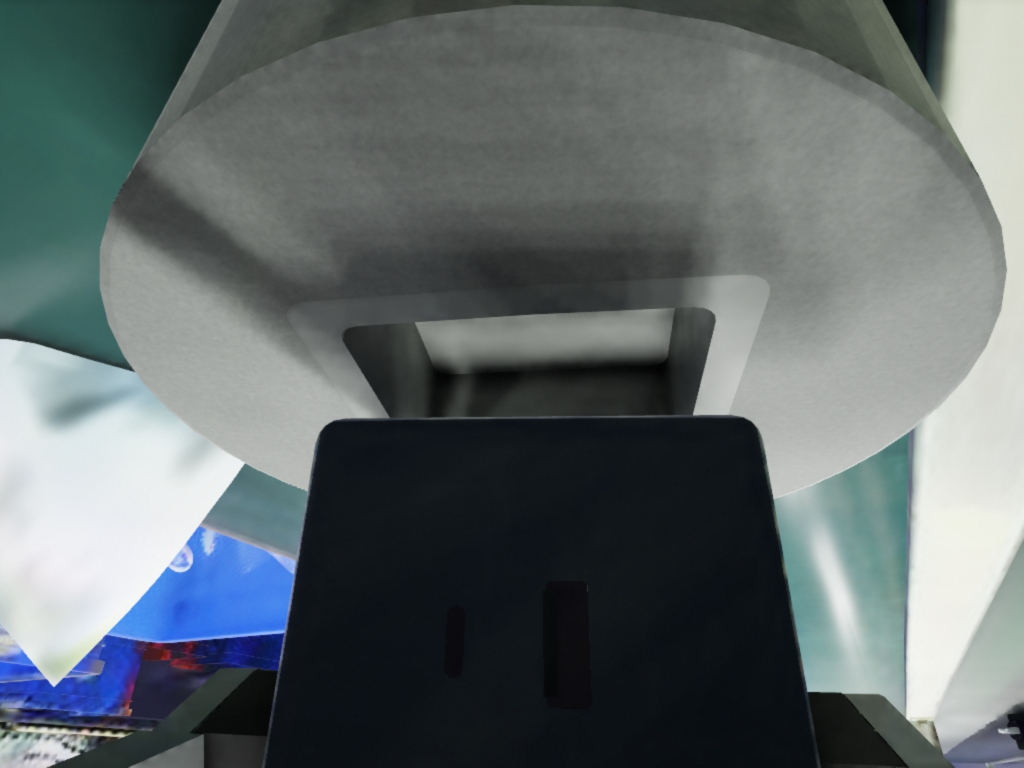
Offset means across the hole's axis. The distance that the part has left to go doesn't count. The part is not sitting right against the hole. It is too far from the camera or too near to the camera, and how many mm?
Too near to the camera, by 10 mm.
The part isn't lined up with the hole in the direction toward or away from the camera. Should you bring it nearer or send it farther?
Farther
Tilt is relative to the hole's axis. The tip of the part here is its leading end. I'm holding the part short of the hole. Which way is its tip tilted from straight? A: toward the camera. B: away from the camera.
A
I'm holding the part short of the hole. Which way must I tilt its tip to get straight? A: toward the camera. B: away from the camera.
B
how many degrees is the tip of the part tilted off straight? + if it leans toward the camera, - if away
+6°
